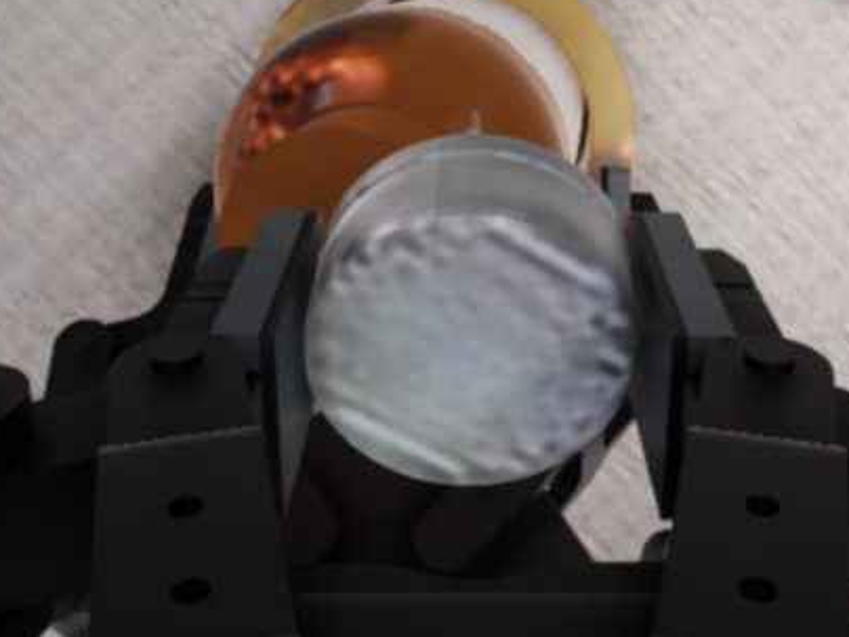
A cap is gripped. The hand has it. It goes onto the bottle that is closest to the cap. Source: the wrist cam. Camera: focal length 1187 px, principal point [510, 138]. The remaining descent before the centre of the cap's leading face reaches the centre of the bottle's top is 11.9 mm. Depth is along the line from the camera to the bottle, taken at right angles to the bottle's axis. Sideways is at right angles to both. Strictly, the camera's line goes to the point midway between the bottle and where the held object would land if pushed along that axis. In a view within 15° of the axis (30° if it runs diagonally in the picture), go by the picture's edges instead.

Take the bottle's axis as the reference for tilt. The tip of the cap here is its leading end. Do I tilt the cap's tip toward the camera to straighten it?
No.

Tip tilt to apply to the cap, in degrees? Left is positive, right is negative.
-13°

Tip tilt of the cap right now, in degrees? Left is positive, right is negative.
+13°

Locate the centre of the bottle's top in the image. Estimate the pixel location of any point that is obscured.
[334, 245]

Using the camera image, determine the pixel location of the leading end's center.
[474, 272]

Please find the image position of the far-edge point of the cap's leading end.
[398, 381]

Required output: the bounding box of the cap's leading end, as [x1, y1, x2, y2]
[318, 133, 628, 398]

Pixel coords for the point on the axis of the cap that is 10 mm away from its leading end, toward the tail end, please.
[475, 315]

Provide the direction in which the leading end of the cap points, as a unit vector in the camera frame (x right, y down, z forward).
[-0.03, -0.43, 0.90]

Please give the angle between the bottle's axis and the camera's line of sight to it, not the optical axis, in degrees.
17

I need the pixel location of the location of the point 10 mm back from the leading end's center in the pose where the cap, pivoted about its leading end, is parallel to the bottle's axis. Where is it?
[468, 293]

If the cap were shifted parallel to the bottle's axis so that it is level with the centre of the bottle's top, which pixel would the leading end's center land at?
[481, 251]
